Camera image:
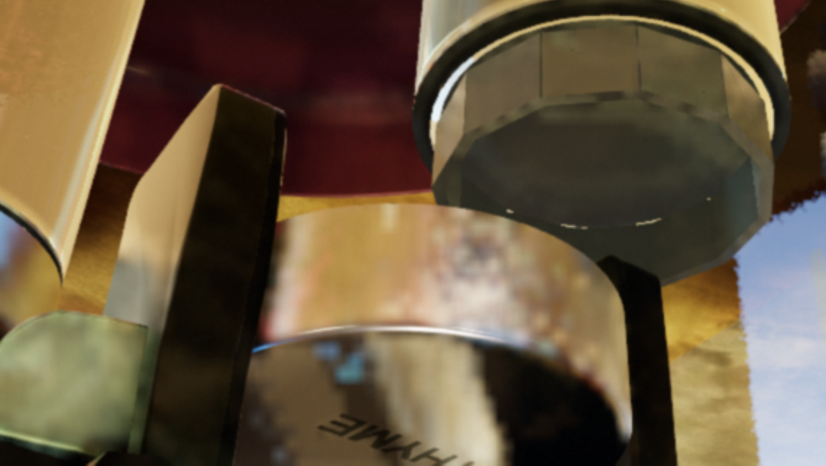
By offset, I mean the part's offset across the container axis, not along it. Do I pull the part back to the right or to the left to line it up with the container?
right

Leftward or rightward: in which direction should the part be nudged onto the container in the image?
Rightward
